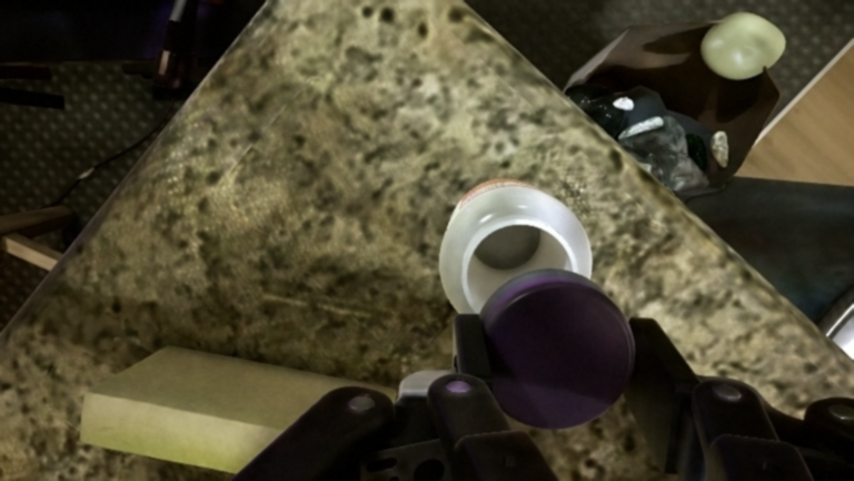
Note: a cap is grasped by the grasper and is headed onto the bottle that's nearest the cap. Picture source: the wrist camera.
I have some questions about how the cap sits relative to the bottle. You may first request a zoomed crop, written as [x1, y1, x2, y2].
[380, 170, 680, 470]
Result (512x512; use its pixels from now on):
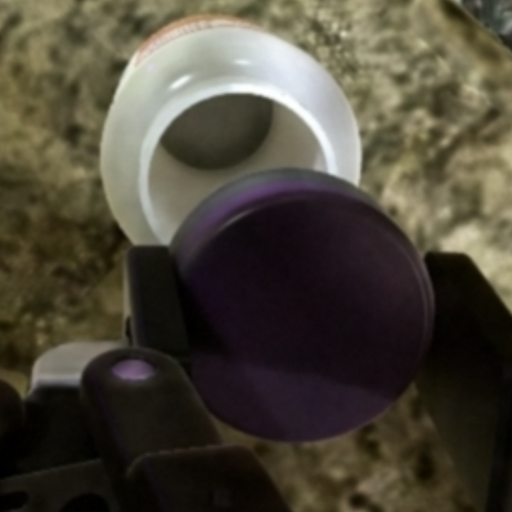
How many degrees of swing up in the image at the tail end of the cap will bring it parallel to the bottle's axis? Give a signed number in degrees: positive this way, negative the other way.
5
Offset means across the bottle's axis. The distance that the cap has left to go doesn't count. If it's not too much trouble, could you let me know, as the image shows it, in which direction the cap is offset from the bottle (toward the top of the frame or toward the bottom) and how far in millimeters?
Toward the bottom of the frame, 13.3 mm
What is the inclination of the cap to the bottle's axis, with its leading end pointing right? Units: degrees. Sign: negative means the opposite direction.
-4
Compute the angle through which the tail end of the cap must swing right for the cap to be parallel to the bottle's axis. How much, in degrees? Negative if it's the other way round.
-4
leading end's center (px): [284, 288]
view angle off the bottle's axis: 11°
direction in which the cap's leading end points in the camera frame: [0.00, -0.22, 0.98]
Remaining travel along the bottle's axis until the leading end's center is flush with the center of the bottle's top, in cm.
Can't tell exactly from nearly end-on: probably 0.30 to 2.40 cm. A look from the side would help.
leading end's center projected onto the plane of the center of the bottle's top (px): [272, 258]
